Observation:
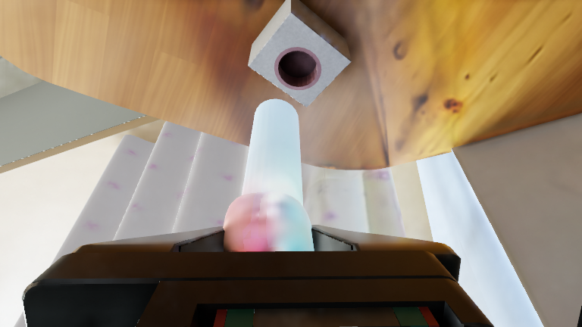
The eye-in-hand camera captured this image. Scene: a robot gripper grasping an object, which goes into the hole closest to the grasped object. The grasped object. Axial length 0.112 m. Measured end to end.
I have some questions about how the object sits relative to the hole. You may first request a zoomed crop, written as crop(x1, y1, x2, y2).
crop(190, 20, 430, 260)
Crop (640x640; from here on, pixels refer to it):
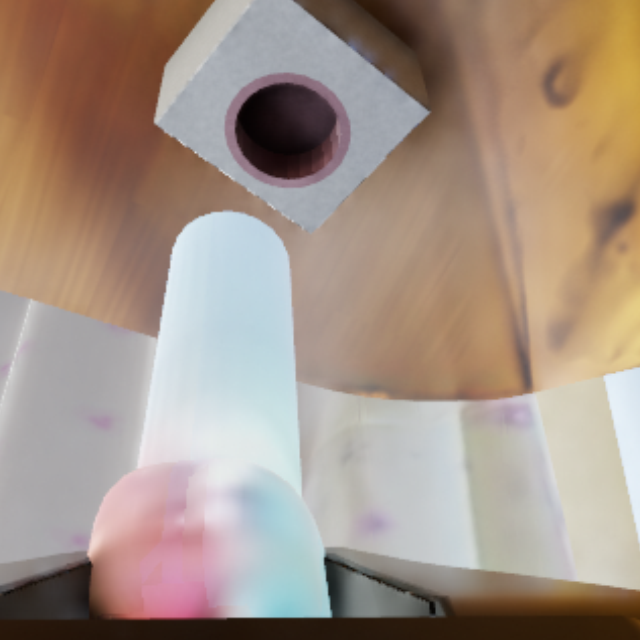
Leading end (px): (231, 262)
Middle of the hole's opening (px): (287, 132)
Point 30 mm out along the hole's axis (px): (289, 194)
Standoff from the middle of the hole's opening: 52.6 mm
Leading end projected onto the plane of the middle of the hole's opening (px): (237, 144)
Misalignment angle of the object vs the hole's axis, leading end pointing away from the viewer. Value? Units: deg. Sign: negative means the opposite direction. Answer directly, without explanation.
6.4
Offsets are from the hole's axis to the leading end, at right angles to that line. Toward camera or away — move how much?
3.4 mm toward the camera.
